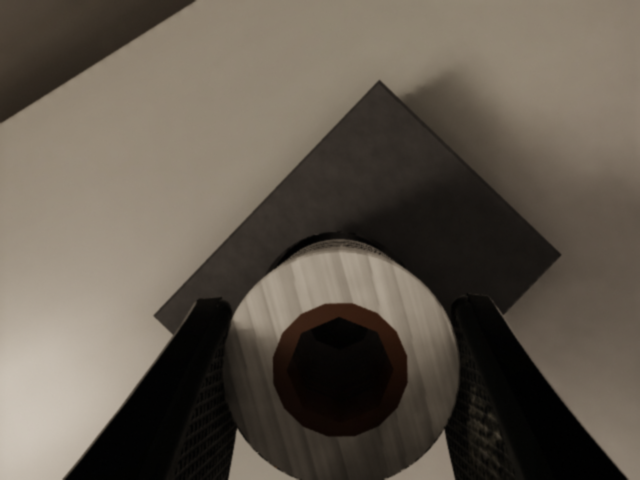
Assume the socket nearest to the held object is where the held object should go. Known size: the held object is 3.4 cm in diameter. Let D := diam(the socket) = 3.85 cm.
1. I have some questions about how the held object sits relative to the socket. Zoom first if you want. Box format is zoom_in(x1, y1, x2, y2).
zoom_in(200, 200, 470, 470)
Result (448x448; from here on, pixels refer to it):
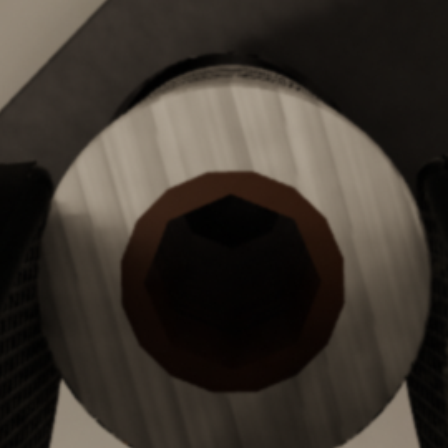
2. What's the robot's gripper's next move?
It's lined up and straight, so slide it straight in.
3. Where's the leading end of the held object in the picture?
(231, 192)
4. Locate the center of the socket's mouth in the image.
(228, 189)
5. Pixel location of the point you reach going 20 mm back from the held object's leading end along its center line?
(231, 221)
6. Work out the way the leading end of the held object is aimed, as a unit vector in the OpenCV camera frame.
[0.03, -0.03, 1.00]
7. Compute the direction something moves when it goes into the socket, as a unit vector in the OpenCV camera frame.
[0.01, -0.01, 1.00]
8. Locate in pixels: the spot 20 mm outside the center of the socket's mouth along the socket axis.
(232, 211)
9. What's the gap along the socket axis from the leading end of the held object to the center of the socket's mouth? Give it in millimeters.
Unclear when looking along the axis: probably 4 to 18 mm. A side view would help.
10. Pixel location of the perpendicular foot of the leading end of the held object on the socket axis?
(229, 195)
